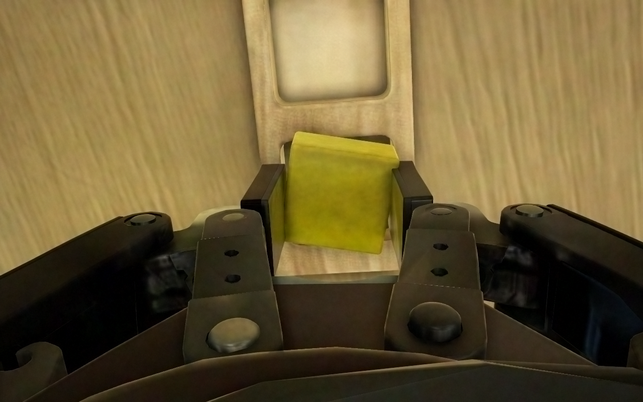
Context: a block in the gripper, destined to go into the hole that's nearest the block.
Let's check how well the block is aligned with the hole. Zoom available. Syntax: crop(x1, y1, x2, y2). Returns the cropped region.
crop(200, 0, 440, 240)
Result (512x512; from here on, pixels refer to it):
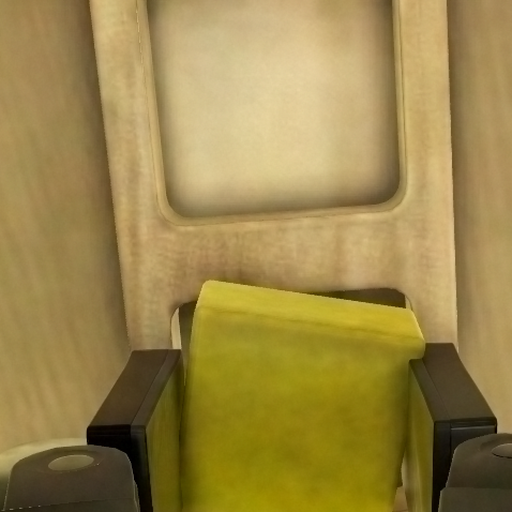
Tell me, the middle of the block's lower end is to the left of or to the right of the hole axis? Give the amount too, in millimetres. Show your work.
Leading end at (293, 391), hole at (298, 408)
Gap along the axis ≈ 15.6 mm
Pushed straight in, it lands at (294, 366)
Its miss has a component of 3.9 px to the left
Scale that way ≈ 6.05 px/mm
Offset = 3.9 / 6.05 = 0.6 mm
Answer: 0.6 mm left
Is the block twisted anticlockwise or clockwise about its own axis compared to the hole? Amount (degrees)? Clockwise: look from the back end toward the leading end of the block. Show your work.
Across its leading end, its midline runs from (191, 376) to (396, 405)
Matched to the hole, that would run from (191, 397) to (397, 384)
So it's rolled about 12° clockwise
Answer: 12° clockwise
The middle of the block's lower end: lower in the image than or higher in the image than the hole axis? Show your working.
Leading end at (293, 391), hole at (298, 408)
Gap along the axis ≈ 15.6 mm
Pushed straight in, it lands at (294, 366)
Its miss has a component of 42.0 px toward the top of the picture
Scale that way ≈ 5.86 px/mm
Offset = 42.0 / 5.86 = 7.2 mm
Answer: higher
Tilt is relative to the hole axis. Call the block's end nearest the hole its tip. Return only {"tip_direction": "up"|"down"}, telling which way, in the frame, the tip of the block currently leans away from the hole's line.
{"tip_direction": "up"}
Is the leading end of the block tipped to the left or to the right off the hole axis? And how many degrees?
0°
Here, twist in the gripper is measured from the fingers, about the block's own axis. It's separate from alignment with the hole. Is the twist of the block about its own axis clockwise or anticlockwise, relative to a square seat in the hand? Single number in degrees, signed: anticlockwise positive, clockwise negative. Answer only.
-10
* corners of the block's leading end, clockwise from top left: (204, 277), (415, 308), (378, 497), (179, 469)
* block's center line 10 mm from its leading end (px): (294, 413)
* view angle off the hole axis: 16°
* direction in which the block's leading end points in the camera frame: [0.03, -0.35, 0.94]
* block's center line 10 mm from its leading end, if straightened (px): (293, 408)
